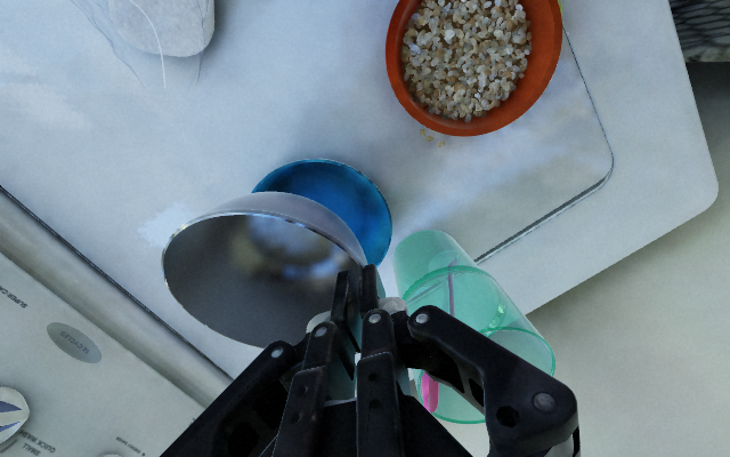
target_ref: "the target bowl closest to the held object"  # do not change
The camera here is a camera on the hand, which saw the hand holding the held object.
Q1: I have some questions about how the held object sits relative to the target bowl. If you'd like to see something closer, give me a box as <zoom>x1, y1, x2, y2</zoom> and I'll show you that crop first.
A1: <zoom>120, 20, 430, 330</zoom>
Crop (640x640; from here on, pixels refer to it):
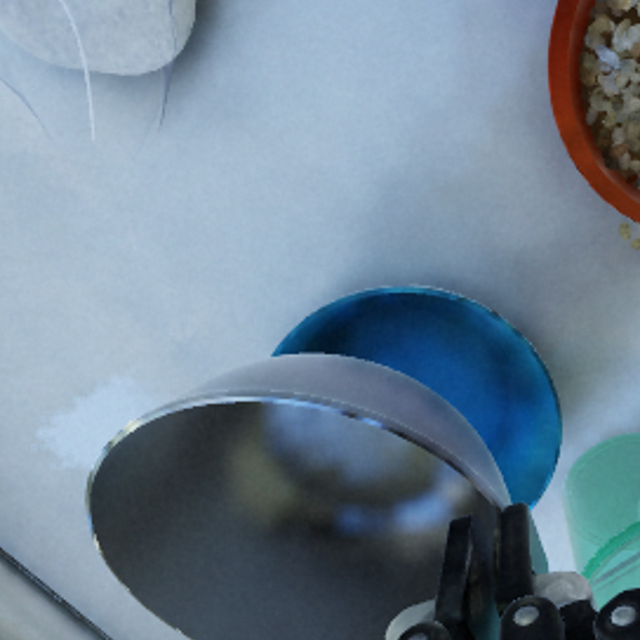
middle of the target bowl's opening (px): [410, 435]
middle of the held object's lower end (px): [355, 449]
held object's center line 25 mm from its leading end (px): [334, 503]
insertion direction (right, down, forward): [-0.08, -0.38, 0.92]
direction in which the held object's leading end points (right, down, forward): [0.09, -0.62, 0.78]
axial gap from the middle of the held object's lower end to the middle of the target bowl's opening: 26.0 mm
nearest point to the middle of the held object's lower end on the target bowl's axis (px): [407, 466]
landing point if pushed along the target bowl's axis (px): [363, 420]
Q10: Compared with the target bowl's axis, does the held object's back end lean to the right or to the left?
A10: left
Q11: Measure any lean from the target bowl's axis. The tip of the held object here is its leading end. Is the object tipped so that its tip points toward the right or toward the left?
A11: Its tip points toward the right.
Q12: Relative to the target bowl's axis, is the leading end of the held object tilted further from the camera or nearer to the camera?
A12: nearer
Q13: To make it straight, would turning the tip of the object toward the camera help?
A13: No
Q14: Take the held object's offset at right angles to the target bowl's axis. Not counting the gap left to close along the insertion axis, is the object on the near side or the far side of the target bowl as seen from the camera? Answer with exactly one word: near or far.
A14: near
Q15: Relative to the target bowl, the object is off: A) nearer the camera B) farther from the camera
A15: A
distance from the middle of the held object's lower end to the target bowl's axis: 17.6 mm
